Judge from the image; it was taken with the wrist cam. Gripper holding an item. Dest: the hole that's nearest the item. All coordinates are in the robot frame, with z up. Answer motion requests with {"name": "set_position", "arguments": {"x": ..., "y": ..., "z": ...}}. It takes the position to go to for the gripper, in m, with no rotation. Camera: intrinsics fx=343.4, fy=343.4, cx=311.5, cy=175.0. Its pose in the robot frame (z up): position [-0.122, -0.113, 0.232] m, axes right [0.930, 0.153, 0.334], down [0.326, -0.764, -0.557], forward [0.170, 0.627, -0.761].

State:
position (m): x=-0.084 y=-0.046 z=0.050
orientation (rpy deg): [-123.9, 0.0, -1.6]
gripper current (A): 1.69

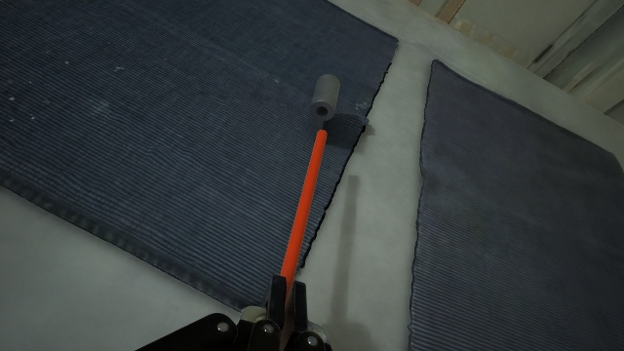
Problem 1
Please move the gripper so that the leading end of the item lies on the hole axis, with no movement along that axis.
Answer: {"name": "set_position", "arguments": {"x": -0.088, "y": -0.046, "z": 0.047}}
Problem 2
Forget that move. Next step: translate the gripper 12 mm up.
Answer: {"name": "set_position", "arguments": {"x": -0.084, "y": -0.046, "z": 0.062}}
